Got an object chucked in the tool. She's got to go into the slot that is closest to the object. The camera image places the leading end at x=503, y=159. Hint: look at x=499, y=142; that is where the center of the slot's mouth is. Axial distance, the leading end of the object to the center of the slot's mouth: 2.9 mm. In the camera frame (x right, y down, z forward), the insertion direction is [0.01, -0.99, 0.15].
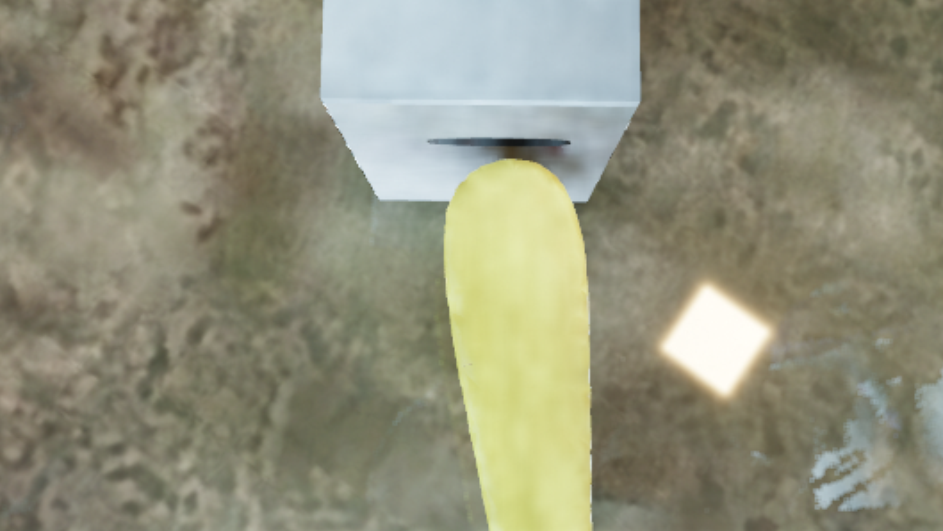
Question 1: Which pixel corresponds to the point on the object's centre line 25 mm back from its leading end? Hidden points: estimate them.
x=523, y=315

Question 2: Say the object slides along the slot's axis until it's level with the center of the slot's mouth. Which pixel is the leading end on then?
x=503, y=142

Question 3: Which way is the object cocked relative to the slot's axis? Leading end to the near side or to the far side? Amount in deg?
1.3 deg to the near side

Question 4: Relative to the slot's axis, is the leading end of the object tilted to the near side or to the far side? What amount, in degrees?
1.3 deg to the near side

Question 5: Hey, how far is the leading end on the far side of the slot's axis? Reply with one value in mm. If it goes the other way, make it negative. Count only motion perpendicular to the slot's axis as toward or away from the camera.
-0.1

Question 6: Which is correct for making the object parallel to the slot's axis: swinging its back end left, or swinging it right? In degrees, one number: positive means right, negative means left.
-7.6

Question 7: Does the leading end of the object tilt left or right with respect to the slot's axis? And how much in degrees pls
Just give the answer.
7.6 deg left

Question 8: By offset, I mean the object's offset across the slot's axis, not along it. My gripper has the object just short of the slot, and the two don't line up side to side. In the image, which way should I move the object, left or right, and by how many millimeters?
Left, 0.7 mm

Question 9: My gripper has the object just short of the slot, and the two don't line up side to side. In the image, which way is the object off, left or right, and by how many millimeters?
Right, 0.7 mm
